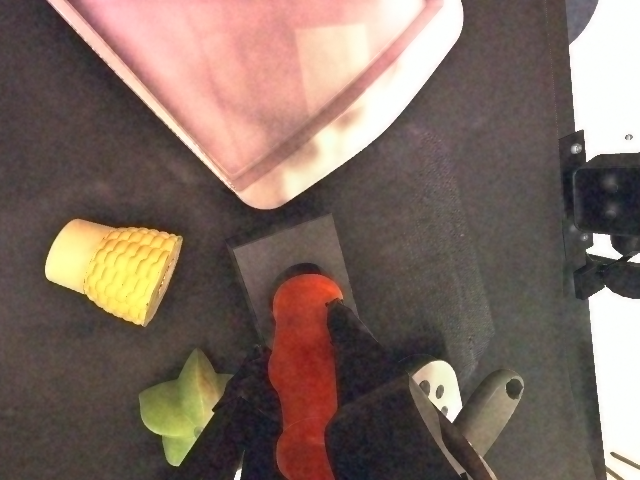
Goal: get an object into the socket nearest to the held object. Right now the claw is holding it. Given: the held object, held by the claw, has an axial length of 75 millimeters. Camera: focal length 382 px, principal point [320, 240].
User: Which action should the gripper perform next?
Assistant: Tilt the object's tail end 18 deg right and 15 deg up in the image, pivoting on its leading end. Move the object 0.7 mm down in the image. Then guide it straight in.
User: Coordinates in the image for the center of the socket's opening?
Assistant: [301, 295]
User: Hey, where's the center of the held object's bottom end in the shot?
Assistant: [308, 300]
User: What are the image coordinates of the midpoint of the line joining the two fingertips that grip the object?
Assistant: [306, 331]
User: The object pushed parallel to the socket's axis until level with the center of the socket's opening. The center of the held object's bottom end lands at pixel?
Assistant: [301, 294]
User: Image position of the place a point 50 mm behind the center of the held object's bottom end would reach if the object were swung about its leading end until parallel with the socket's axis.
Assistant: [361, 351]
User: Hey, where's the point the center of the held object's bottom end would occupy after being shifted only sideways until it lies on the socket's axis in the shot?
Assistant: [308, 302]
